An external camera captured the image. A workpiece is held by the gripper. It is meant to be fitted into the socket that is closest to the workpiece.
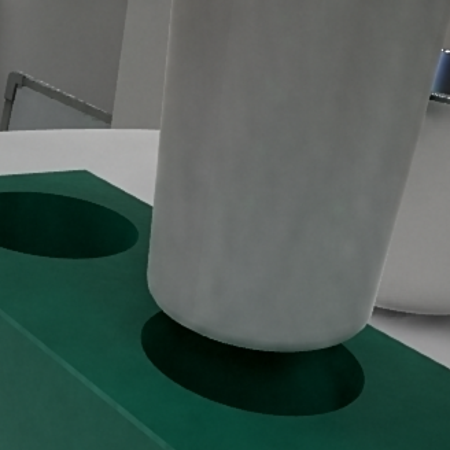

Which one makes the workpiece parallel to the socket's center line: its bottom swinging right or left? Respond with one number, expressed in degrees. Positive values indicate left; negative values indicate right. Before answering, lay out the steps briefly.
Bottom at [257, 301]
30 mm back along its center line: [290, 115]
If it were straight, that would be at [302, 116]
The difference has a component of 11.4 px left
At about 6.89 px/mm, that's 11.4 / 6.89 = 1.7 mm
Its top leans asin(1.7 / 30) = 3° that way, so its bottom points right
Answer: 3
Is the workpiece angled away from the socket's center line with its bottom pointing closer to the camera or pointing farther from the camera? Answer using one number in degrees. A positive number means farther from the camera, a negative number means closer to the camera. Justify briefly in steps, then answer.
If it were straight, the workpiece would be seen about 67° from end-on
It's seen about 64° from end-on
Its top leans 67 - 64 = 3° closer to the camera, so its bottom points farther from the camera
Answer: 3
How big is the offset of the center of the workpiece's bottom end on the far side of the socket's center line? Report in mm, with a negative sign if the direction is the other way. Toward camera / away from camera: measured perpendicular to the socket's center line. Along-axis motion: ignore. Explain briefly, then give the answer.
Bottom at [257, 301], socket at [253, 352]
Gap along the axis ≈ 9.8 mm
Pushed straight in, it lands at [244, 353]
Its miss has a component of 2.5 px closer to the camera
Scale that way ≈ 2.62 px/mm
Offset = 2.5 / 2.62 = 1.0 mm
Answer: -1.0
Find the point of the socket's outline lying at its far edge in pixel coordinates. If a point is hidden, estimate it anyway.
[263, 308]
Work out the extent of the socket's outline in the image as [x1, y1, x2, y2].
[140, 301, 364, 416]
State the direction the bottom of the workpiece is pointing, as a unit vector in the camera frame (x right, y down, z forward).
[-0.11, 0.83, 0.54]
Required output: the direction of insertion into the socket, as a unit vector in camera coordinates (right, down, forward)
[-0.17, 0.84, 0.51]
